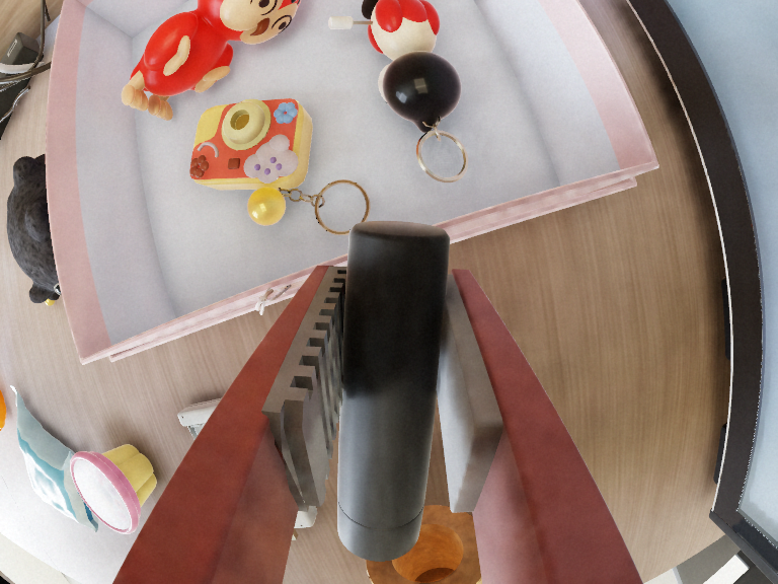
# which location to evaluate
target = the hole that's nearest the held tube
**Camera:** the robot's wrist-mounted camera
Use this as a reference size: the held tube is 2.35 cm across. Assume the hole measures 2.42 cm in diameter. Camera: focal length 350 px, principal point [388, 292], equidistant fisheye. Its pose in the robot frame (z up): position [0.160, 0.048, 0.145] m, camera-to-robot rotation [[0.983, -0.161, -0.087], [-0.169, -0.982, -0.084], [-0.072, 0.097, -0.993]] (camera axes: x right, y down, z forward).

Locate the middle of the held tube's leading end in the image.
[378, 529]
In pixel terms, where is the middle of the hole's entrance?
[427, 552]
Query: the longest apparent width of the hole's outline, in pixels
73
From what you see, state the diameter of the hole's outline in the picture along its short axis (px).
58
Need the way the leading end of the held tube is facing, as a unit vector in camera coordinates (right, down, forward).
[-0.06, 0.94, 0.33]
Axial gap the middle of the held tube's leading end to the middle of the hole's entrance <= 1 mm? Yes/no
No
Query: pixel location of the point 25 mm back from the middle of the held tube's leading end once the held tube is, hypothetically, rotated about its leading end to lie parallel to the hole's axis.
[356, 476]
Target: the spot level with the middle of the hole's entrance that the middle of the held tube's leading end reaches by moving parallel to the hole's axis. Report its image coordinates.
[393, 561]
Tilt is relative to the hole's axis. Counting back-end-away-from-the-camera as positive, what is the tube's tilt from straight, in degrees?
-5 degrees
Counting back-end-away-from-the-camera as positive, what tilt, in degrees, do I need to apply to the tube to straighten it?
5 degrees
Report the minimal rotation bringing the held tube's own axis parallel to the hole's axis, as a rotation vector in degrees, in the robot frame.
[0, -4, 15]
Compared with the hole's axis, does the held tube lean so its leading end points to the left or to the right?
Left
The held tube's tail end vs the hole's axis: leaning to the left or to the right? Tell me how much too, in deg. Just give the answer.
14 deg right
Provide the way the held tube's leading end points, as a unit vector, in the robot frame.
[-0.24, -0.94, -0.23]
